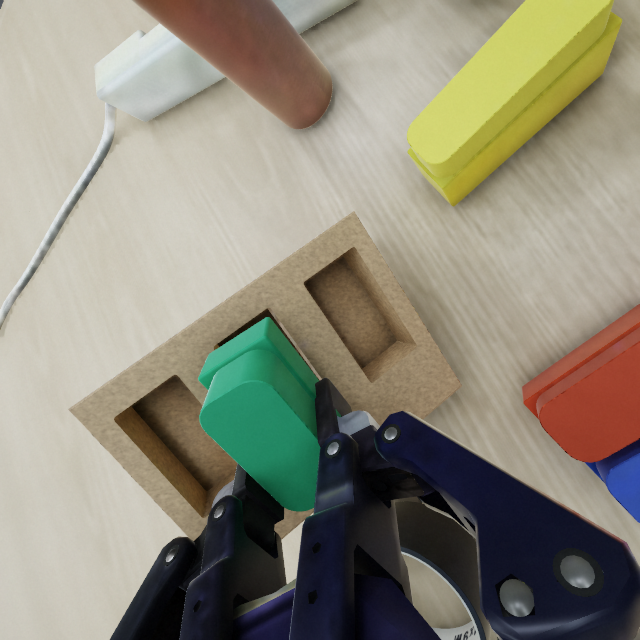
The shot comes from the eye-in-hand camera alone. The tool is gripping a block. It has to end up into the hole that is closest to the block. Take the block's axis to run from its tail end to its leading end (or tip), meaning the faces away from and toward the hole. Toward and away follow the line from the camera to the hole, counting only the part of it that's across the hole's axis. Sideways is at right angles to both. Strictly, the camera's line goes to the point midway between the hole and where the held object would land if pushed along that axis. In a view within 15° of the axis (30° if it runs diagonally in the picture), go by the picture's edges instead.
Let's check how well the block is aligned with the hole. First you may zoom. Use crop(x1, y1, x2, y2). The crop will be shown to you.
crop(150, 310, 380, 540)
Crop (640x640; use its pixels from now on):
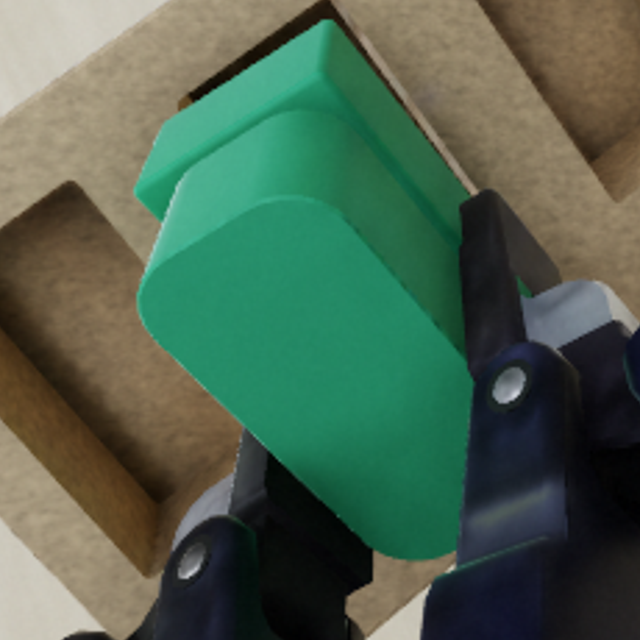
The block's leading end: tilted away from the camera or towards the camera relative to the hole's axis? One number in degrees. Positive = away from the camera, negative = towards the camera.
-13
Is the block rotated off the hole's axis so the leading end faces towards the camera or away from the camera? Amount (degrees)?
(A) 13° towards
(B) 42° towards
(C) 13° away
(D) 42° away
A
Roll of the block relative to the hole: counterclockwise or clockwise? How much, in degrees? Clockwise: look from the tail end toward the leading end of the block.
counterclockwise, 1°
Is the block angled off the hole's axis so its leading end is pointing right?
yes
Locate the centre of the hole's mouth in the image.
(363, 192)
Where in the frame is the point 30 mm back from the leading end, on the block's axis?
(360, 349)
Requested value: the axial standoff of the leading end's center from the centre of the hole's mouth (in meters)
0.0150 m
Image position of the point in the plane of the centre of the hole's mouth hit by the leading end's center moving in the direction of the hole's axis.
(354, 194)
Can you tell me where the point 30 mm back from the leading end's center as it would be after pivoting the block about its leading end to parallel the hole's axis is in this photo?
(399, 278)
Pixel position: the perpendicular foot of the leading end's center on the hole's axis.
(376, 214)
